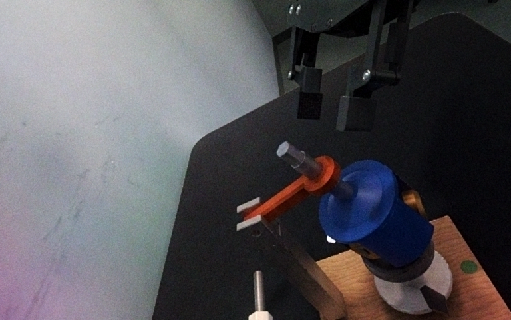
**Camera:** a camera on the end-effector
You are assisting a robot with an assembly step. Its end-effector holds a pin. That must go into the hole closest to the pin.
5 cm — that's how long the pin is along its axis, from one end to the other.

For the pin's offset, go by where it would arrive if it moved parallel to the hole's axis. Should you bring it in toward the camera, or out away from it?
In toward the camera
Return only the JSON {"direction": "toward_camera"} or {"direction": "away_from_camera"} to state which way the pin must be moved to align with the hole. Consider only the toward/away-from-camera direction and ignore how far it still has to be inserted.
{"direction": "toward_camera"}
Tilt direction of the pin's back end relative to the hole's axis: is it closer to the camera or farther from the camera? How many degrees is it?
1 deg farther
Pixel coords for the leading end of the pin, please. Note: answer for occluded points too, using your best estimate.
[258, 272]
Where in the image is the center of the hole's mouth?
[256, 233]
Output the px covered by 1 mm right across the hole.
1.4
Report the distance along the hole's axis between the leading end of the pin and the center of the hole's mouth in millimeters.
25.6 mm
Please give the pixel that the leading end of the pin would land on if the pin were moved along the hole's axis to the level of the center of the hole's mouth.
[256, 239]
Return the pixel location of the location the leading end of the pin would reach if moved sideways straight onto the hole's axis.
[257, 265]
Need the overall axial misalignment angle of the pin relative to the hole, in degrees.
1
